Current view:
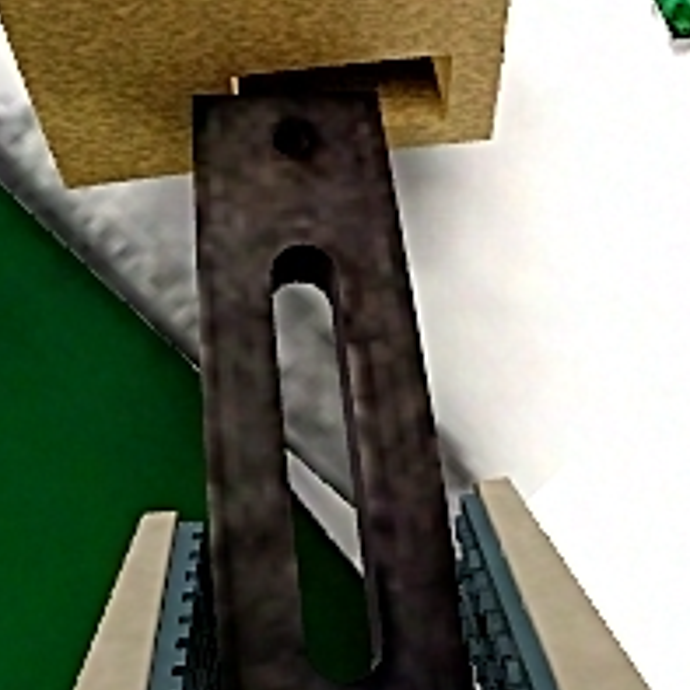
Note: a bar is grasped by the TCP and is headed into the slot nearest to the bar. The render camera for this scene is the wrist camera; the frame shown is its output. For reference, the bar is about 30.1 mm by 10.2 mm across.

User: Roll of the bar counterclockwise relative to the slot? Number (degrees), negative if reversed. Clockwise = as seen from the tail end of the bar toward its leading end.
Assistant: -7
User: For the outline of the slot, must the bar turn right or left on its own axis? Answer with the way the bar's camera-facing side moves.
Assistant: left
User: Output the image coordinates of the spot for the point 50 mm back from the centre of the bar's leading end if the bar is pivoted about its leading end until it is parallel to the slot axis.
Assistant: (314, 383)
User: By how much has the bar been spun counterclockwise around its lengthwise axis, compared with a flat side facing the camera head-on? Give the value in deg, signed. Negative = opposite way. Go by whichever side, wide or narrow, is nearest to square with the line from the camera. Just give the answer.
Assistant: -6
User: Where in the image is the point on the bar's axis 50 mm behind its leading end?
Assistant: (312, 389)
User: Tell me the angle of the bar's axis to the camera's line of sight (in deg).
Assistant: 49 degrees
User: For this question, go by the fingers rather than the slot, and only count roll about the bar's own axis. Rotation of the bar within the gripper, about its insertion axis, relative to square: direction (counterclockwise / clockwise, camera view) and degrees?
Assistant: clockwise, 6°
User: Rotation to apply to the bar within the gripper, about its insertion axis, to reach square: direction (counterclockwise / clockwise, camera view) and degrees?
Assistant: counterclockwise, 6°
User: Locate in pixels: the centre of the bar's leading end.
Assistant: (283, 113)
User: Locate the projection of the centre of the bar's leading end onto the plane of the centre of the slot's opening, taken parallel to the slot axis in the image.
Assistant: (282, 106)
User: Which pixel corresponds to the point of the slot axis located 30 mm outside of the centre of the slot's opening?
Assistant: (368, 244)
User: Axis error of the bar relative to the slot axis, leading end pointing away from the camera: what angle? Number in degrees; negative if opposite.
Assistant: -2
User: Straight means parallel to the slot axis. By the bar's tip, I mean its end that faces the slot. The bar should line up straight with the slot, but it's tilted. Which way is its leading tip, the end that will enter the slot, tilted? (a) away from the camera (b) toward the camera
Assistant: b
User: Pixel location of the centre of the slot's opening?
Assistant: (343, 98)
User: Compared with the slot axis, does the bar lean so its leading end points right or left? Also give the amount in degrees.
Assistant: right, 1 degree
